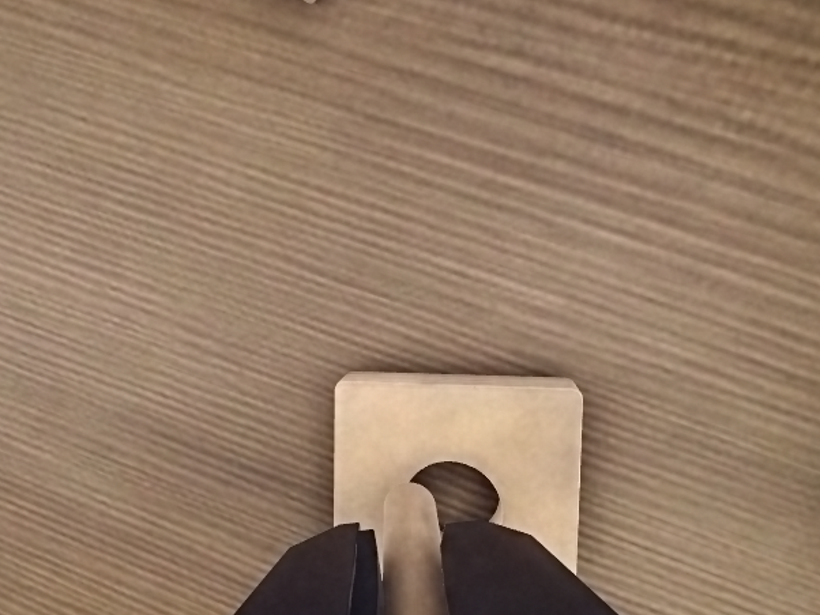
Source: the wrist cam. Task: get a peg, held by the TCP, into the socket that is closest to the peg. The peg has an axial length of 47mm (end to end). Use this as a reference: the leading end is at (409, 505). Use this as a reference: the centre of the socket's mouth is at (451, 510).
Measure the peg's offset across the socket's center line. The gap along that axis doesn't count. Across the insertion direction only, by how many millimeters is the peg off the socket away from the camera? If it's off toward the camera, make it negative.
-0.8 mm
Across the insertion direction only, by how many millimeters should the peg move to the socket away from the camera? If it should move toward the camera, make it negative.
+0.8 mm
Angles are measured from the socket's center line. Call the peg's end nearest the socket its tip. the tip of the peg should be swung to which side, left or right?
right
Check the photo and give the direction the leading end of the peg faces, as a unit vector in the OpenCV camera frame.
[0.09, -0.14, 0.99]
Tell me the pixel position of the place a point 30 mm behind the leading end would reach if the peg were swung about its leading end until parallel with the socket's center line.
(386, 592)
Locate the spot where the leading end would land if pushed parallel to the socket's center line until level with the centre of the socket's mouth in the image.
(411, 496)
